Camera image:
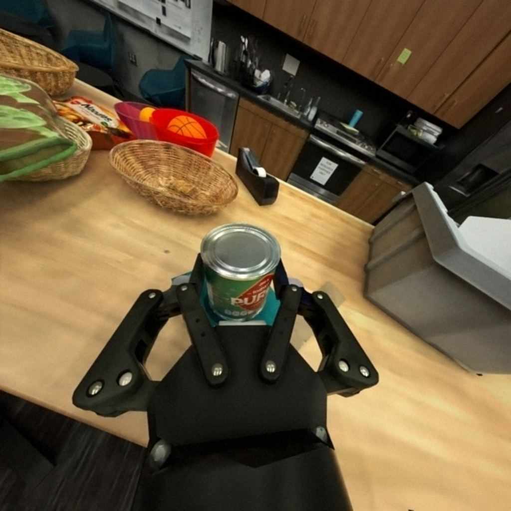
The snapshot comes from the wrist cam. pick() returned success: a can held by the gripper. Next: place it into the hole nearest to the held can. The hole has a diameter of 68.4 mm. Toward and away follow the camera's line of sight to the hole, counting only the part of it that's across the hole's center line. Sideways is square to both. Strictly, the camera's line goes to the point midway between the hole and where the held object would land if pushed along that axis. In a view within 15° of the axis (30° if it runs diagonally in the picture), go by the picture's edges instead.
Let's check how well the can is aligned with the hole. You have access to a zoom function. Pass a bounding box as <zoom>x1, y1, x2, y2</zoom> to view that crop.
<zoom>170, 220, 320, 370</zoom>
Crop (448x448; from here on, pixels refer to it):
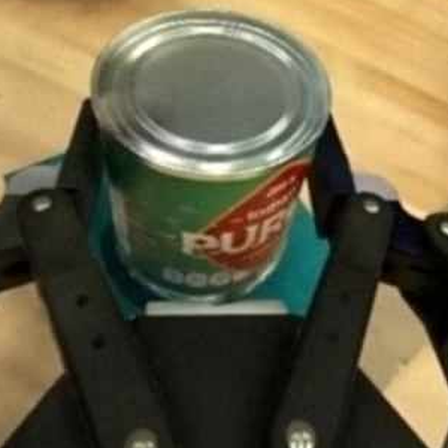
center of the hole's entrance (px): [186, 233]
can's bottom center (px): [202, 219]
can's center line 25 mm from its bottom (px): [206, 182]
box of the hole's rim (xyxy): [99, 160, 264, 321]
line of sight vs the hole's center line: 24°
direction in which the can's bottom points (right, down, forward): [-0.12, 0.70, 0.71]
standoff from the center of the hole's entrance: 14.2 mm
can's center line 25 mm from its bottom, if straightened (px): [218, 191]
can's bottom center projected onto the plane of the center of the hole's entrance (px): [195, 233]
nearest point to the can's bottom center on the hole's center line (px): [193, 219]
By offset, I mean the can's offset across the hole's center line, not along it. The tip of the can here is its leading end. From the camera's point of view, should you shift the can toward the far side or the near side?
The near side
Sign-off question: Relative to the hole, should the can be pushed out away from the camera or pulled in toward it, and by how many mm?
In toward the camera, 1.8 mm
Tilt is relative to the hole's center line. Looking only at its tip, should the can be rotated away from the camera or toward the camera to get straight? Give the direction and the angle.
Away from the camera, 3°
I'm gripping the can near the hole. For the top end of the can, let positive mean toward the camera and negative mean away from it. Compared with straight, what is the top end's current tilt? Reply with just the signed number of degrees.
-3
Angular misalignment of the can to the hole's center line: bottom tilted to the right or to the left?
right
